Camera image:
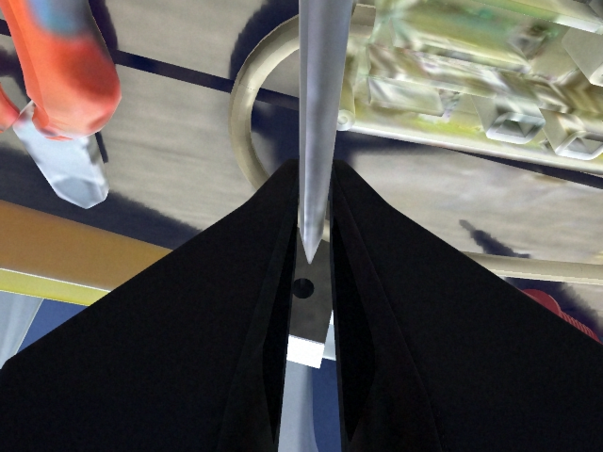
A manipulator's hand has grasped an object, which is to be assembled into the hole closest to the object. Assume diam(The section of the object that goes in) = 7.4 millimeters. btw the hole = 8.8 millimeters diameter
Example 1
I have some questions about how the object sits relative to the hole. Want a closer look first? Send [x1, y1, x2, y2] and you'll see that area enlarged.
[220, 200, 360, 340]
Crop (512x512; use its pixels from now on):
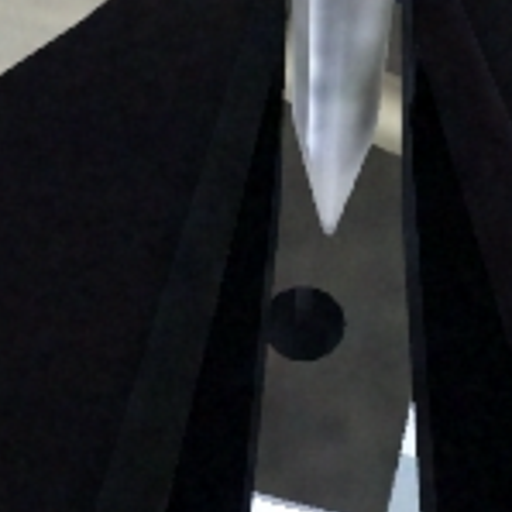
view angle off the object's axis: 28.9°
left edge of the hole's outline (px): [261, 320]
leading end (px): [328, 230]
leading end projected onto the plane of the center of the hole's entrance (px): [323, 300]

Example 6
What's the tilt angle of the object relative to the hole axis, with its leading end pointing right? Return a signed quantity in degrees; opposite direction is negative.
0.4

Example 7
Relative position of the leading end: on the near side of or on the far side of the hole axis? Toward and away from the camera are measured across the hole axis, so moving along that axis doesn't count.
far side

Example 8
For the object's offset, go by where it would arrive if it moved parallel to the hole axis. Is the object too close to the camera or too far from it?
Too far
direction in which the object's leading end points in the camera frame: [-0.01, 0.57, 0.82]
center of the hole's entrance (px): [303, 323]
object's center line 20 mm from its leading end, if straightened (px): [337, 111]
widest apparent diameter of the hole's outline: 84 px
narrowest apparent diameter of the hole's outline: 75 px

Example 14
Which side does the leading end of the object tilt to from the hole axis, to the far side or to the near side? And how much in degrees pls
1.1° to the far side
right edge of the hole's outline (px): [345, 325]
